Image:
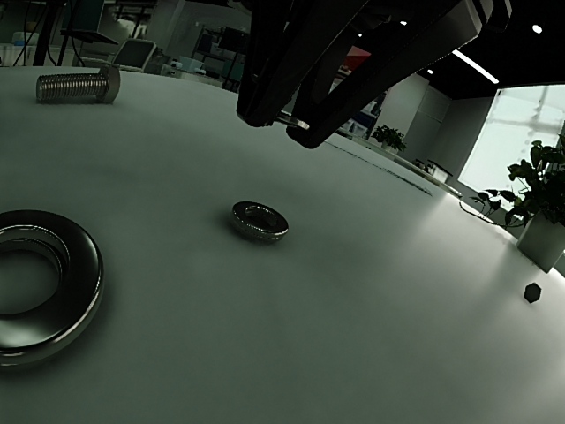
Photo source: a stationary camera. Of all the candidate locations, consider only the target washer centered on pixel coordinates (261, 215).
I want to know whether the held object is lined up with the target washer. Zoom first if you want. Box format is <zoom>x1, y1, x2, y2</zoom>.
<zoom>160, 90, 360, 290</zoom>
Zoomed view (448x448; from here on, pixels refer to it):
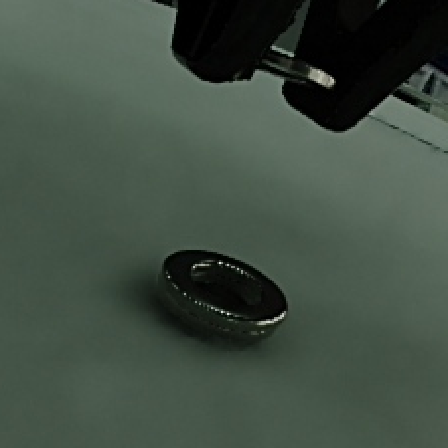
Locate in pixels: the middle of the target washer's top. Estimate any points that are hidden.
(227, 281)
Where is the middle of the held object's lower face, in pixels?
(269, 69)
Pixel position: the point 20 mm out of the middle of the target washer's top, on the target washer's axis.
(278, 156)
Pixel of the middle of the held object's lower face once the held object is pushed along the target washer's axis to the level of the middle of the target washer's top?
(201, 244)
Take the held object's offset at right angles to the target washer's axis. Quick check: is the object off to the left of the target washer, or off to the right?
It's off to the left.
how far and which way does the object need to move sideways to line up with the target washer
5.8 mm right
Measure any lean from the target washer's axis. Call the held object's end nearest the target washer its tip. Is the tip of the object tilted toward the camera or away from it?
toward
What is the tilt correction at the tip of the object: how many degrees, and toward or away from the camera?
9° away from the camera
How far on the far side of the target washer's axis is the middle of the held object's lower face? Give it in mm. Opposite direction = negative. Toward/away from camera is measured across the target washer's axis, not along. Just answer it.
9.4
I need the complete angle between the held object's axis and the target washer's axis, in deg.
9°
